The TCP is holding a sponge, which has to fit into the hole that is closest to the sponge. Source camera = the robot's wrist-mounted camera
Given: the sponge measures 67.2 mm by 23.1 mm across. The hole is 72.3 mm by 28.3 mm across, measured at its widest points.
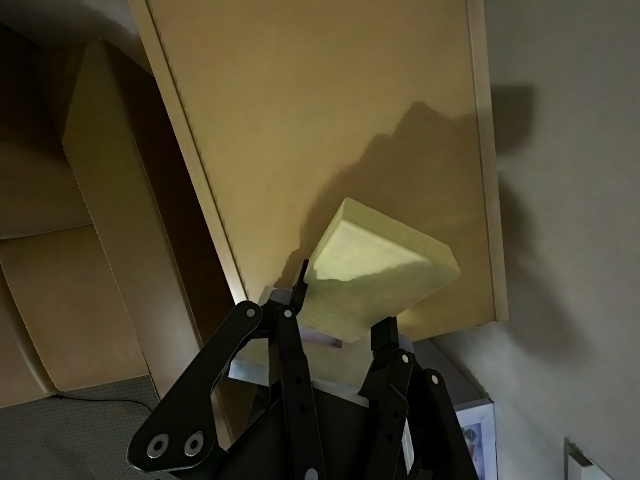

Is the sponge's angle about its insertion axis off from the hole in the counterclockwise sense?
No.
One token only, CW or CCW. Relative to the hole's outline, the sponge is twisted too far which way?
CW
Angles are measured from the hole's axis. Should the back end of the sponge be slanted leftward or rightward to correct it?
It should be slanted leftward.
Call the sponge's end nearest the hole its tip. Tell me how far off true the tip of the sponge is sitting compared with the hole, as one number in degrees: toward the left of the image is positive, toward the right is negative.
10°
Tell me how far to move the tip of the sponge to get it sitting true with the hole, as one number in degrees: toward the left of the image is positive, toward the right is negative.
-10°
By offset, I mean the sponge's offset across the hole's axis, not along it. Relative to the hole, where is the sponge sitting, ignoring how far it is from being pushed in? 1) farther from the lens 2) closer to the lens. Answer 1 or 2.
2
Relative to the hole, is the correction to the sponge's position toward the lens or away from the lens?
Away from the lens
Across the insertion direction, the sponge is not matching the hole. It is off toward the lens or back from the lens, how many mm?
Toward the lens, 13.6 mm.
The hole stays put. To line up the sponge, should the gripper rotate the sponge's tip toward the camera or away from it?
Rotate the tip 15° toward the camera.
